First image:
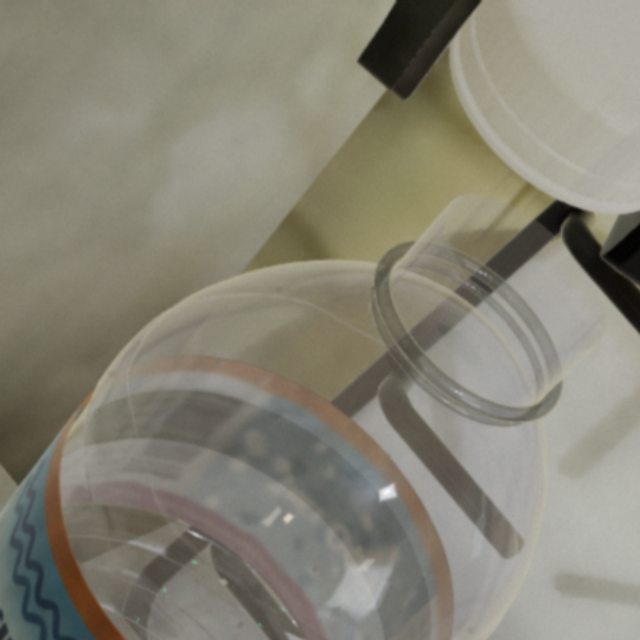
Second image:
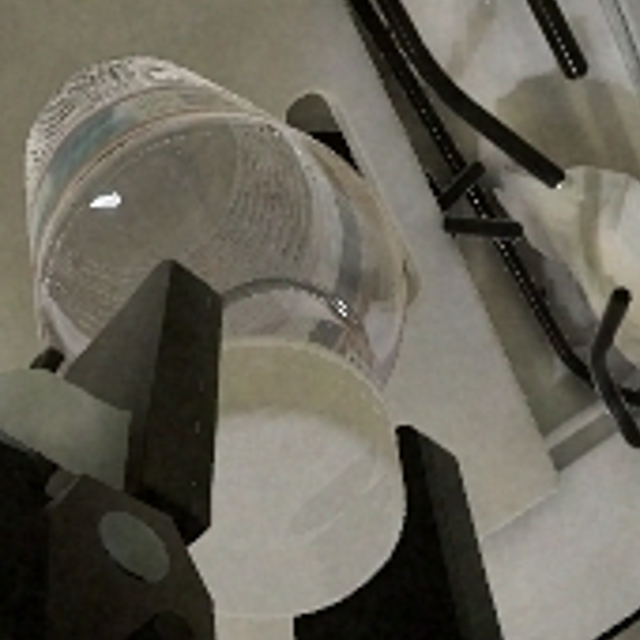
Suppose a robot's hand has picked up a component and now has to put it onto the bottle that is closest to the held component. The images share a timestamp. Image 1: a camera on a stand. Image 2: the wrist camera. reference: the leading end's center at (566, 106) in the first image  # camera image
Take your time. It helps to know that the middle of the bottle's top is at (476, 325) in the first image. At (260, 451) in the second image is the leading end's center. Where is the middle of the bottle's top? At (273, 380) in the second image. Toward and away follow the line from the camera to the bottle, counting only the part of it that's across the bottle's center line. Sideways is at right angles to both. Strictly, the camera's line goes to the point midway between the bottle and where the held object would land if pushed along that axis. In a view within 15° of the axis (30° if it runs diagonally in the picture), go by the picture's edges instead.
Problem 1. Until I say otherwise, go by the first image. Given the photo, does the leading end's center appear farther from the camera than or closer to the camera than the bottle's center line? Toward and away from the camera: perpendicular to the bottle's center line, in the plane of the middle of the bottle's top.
closer
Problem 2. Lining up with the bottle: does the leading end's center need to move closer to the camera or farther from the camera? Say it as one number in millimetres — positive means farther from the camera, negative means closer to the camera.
+3.4
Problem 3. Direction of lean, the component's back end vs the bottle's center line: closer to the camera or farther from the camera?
closer
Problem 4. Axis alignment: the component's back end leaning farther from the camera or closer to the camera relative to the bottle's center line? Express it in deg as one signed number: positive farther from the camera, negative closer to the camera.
-15
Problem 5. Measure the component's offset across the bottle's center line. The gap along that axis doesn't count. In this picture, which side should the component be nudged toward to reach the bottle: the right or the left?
It should be nudged toward the right.
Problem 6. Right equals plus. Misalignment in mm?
-9.5 mm
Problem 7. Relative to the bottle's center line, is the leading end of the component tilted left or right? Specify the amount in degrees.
1° right
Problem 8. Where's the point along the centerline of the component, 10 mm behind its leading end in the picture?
(615, 46)
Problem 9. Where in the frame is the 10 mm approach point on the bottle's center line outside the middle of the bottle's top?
(524, 274)
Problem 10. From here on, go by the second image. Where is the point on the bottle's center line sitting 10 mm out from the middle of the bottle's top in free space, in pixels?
(292, 408)
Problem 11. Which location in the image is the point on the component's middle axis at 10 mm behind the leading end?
(261, 509)
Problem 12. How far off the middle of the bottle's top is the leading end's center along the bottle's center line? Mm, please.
30.8 mm
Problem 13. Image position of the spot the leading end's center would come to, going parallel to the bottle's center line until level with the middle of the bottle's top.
(208, 353)
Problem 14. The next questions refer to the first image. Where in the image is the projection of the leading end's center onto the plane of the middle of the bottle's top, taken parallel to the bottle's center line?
(408, 283)
